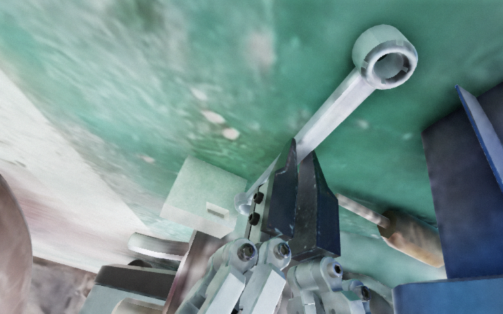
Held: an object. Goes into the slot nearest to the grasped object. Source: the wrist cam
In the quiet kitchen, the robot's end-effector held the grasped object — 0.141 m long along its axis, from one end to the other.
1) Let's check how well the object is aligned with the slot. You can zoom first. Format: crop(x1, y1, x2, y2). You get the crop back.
crop(180, 170, 280, 270)
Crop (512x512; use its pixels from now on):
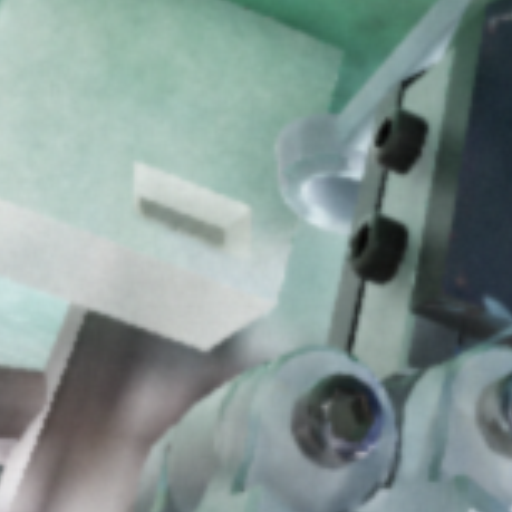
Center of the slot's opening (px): [191, 211]
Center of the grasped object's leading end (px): [314, 207]
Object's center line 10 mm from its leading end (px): [345, 176]
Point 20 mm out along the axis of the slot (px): [233, 170]
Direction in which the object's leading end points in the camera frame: [-0.46, 0.60, 0.65]
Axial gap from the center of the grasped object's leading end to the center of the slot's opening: 13.5 mm
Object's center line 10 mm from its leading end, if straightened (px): [341, 187]
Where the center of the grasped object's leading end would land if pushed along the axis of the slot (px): [282, 233]
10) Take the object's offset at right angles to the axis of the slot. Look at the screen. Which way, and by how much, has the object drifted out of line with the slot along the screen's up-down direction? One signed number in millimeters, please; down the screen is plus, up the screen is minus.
+1.5 mm
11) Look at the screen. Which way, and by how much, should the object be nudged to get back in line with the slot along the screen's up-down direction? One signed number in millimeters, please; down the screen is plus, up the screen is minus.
-1.5 mm
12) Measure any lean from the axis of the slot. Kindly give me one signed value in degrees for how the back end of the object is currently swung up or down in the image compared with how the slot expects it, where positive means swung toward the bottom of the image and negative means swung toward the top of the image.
-10°
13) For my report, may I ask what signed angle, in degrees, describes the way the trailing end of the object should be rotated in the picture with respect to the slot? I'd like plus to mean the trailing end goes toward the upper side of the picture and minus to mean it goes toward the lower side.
-10°
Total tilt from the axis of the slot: 11°
